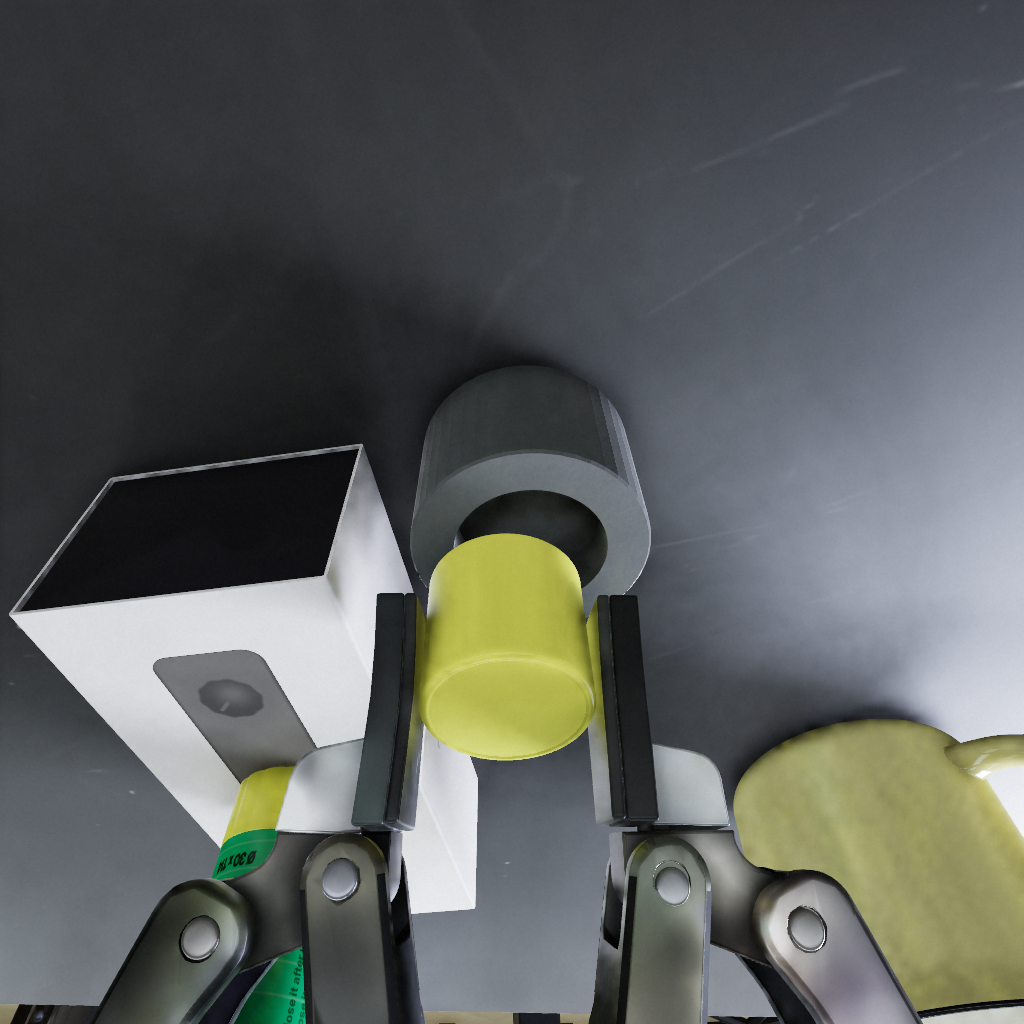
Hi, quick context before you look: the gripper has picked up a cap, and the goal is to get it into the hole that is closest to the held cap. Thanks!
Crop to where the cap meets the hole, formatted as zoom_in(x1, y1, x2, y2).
zoom_in(330, 440, 690, 800)
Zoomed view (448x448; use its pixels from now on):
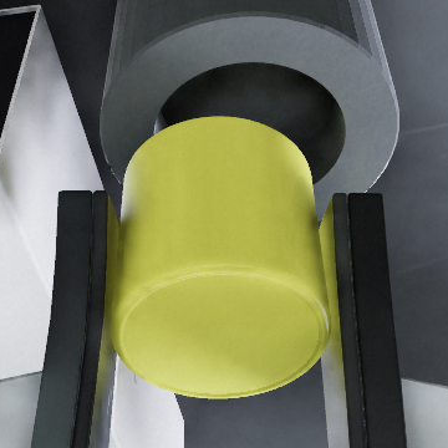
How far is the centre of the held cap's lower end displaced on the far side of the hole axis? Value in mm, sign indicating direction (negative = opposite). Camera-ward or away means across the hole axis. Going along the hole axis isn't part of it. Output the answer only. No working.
+4.3
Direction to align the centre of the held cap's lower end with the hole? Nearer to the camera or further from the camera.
nearer
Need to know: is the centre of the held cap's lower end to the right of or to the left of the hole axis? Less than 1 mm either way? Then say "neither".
left
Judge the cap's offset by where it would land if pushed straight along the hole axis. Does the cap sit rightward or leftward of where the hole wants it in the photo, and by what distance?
Leftward, 5.5 mm
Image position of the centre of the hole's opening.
(249, 138)
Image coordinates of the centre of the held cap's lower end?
(218, 187)
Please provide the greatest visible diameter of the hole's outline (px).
191 px
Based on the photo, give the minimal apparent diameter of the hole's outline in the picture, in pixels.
141 px
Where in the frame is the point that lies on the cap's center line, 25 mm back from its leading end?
(220, 315)
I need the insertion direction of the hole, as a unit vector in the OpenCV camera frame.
[-0.02, -0.63, 0.78]
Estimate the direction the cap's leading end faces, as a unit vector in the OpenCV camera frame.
[-0.02, -0.61, 0.79]
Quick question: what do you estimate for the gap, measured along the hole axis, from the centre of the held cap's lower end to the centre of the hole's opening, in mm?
6.8 mm
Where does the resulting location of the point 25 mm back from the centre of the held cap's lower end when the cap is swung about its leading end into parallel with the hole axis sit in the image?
(219, 317)
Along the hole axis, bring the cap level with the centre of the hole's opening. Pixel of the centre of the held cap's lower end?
(217, 158)
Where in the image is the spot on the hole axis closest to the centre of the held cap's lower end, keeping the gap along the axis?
(251, 167)
